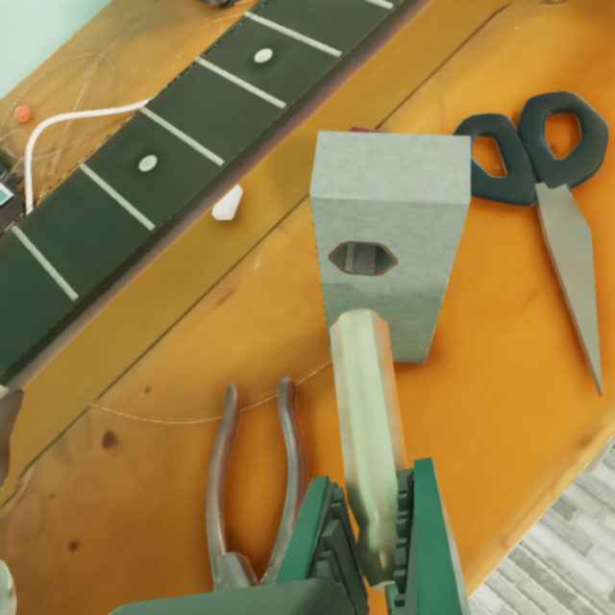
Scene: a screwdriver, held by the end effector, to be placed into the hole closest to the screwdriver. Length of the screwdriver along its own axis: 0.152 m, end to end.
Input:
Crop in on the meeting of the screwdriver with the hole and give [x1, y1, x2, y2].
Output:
[220, 180, 560, 520]
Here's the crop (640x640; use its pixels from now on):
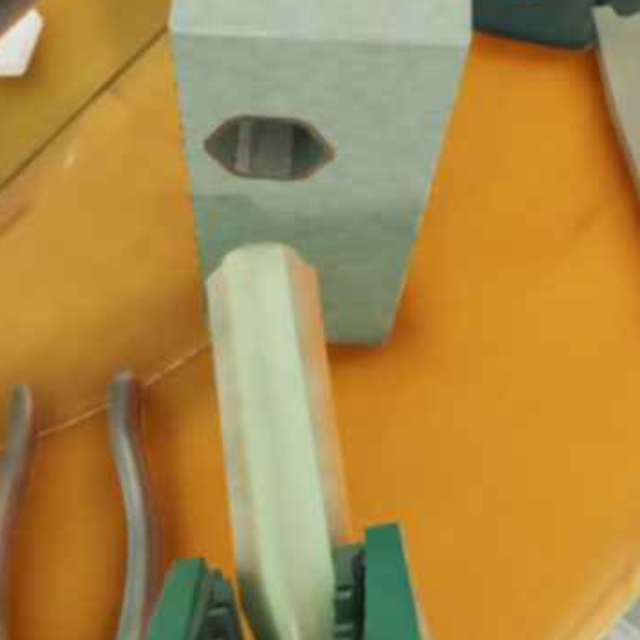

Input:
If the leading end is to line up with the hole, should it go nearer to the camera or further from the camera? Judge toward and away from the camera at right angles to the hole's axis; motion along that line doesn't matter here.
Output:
further

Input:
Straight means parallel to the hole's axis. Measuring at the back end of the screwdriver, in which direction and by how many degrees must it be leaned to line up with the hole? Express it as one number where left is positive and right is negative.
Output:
+10°

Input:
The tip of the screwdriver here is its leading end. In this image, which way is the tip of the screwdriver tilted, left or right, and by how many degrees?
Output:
Left, 10 degrees
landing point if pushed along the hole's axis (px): (269, 144)
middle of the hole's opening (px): (268, 149)
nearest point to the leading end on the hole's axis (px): (258, 266)
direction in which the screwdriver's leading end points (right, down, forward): [-0.06, -0.79, 0.61]

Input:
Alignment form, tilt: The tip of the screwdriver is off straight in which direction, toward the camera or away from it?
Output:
The tip is off straight by 12° away from the camera.

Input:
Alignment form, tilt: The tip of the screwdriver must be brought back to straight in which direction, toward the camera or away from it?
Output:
The tip must be brought back 12° toward the camera.
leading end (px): (258, 261)
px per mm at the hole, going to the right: 6.5
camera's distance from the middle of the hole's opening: 17.2 cm
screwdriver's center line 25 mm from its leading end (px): (279, 412)
